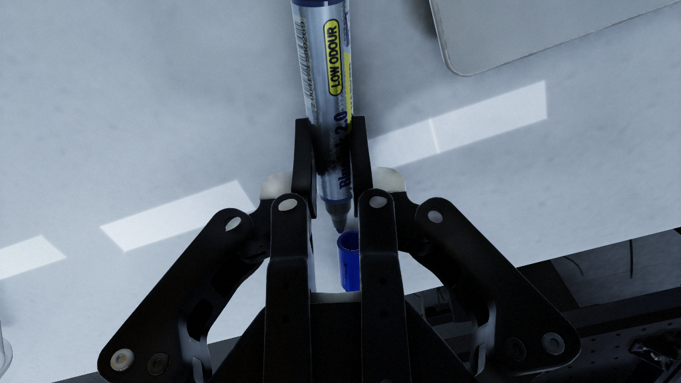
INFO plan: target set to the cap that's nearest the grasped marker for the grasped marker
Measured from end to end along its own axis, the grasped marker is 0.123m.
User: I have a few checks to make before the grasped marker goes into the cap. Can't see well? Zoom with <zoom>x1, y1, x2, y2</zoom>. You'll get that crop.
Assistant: <zoom>300, 180, 400, 280</zoom>
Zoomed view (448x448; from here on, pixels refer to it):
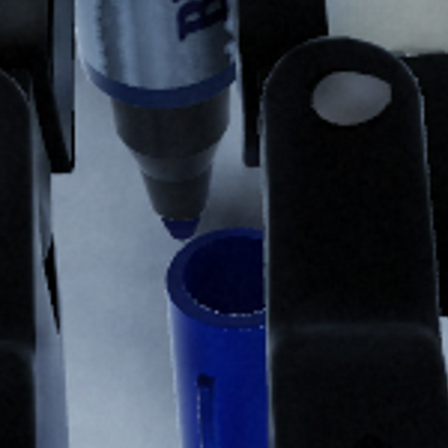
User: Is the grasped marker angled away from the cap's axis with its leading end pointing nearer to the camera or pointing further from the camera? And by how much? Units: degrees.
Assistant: 8 deg further
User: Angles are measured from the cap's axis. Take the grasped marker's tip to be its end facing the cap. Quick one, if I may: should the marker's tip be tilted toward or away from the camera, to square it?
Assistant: Toward
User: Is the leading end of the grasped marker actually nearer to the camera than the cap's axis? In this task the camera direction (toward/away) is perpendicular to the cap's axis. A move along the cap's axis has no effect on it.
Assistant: yes
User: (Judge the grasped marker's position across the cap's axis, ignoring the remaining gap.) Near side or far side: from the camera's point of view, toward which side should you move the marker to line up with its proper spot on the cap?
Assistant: Far side
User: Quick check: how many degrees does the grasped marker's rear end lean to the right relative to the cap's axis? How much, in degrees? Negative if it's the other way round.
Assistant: -1
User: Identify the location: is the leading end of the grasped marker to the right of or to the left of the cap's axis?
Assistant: left
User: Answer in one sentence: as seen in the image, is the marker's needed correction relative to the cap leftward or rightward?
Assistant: Its needed correction is rightward.
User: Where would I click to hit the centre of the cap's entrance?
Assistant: (238, 274)
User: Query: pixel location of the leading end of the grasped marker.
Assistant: (183, 237)
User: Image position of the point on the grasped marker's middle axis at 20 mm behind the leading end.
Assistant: (172, 120)
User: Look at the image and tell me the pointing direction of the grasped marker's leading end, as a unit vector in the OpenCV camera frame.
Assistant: [0.06, 0.72, 0.69]
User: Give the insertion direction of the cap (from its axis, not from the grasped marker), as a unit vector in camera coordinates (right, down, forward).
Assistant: [0.04, 0.80, 0.59]
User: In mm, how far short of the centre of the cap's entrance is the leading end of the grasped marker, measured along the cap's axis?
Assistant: 9 mm
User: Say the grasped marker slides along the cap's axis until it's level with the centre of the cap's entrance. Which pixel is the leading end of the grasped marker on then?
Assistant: (186, 294)
